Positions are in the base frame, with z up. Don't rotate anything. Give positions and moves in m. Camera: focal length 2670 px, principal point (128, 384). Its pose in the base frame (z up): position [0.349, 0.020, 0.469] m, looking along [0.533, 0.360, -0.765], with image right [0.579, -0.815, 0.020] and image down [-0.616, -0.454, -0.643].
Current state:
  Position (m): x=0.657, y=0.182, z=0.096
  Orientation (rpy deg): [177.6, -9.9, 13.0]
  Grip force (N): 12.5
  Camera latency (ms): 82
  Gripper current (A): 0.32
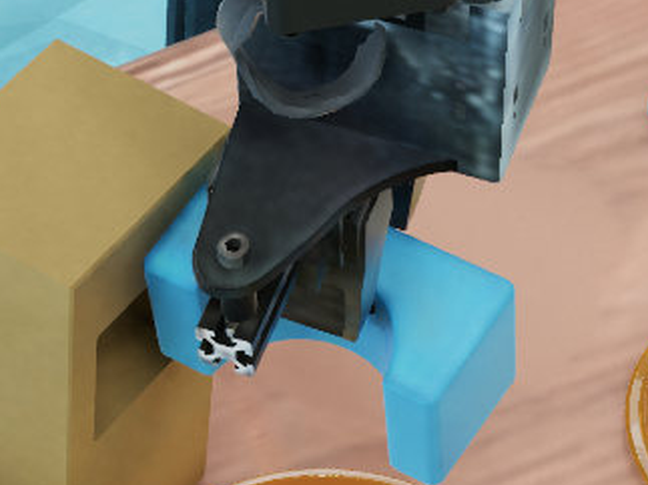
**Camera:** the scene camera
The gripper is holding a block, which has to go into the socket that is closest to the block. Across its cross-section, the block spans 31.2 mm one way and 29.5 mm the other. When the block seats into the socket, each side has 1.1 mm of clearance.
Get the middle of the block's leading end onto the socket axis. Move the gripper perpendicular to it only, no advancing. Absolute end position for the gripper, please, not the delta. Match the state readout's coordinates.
x=0.645, y=0.182, z=0.079
